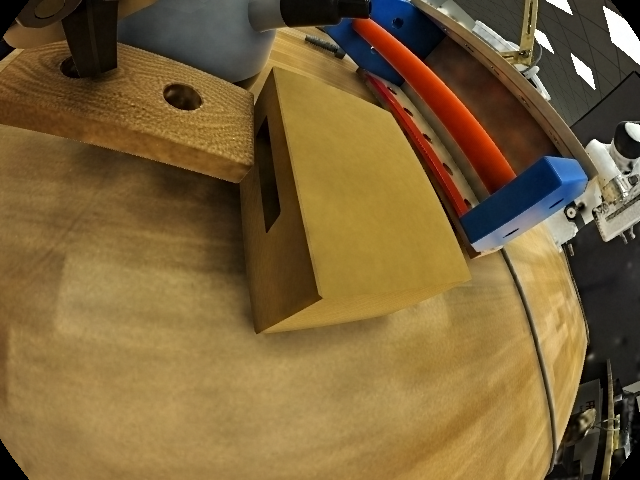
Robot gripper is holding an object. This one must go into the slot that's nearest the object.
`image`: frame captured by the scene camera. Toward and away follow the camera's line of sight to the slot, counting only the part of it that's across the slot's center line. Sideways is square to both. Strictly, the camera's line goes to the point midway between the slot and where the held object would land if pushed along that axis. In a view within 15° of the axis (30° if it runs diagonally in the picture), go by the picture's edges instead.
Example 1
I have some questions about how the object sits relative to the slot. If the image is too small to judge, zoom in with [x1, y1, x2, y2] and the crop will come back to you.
[0, 0, 320, 320]
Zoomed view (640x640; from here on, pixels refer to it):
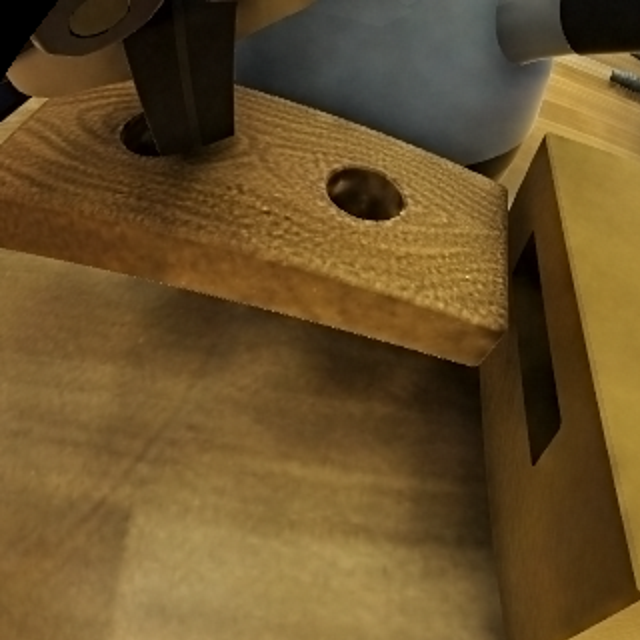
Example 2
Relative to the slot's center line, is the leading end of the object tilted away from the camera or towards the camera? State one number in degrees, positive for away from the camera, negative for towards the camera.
7
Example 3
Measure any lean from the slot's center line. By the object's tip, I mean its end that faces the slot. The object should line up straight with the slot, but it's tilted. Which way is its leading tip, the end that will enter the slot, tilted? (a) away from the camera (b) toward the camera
a
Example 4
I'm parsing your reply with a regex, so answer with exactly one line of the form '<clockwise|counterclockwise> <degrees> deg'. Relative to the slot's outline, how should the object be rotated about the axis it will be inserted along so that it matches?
counterclockwise 2 deg
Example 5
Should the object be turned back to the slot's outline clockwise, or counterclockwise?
counterclockwise
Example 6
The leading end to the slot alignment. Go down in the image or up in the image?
Down
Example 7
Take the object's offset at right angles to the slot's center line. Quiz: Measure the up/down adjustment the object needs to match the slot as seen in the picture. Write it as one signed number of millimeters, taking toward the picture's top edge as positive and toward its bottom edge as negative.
-9.8 mm
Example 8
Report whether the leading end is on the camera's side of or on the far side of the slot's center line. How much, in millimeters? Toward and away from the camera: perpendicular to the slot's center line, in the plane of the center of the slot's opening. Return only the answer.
15.7 mm to the far side
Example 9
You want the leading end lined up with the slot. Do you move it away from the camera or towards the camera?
Towards
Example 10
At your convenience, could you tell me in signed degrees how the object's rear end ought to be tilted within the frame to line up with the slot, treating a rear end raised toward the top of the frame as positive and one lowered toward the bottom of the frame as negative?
-10°
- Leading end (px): (494, 267)
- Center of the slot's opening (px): (531, 333)
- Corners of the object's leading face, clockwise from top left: (510, 186), (512, 332), (479, 371), (483, 222)
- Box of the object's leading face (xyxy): [479, 186, 512, 371]
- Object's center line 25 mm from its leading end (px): (364, 218)
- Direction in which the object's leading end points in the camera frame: [0.73, 0.16, 0.66]
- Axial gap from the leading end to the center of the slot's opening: 4.3 mm
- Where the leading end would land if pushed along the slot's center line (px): (517, 271)
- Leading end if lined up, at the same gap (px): (504, 329)
